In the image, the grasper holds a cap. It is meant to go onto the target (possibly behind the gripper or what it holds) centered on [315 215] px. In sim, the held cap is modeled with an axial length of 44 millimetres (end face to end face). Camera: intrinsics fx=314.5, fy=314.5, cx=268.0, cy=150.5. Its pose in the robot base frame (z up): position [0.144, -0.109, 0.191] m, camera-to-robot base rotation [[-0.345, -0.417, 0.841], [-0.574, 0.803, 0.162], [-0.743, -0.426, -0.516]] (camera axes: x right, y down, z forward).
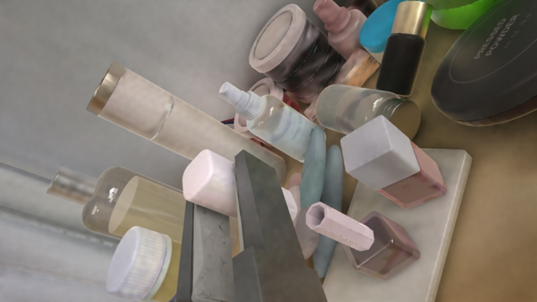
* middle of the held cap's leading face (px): [281, 211]
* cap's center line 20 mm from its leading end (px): [246, 195]
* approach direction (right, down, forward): [0.74, 0.43, 0.52]
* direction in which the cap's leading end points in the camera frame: [0.69, 0.41, 0.59]

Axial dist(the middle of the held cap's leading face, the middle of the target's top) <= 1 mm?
no
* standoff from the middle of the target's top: 2.8 cm
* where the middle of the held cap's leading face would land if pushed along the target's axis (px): [323, 230]

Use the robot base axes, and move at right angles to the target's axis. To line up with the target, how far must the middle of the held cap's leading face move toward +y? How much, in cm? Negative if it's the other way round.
-0.2

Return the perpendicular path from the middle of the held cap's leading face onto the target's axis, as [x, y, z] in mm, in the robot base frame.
[10.0, -1.6, 0.0]

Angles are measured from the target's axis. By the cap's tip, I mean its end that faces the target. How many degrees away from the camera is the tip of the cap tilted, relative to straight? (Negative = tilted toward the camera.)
5°

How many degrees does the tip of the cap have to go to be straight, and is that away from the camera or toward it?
5°, toward the camera

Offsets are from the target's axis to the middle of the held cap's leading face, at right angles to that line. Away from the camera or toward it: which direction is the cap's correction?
Away from the camera.

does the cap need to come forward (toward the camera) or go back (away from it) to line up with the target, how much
back, 9 mm
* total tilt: 5°
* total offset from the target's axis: 1.0 cm
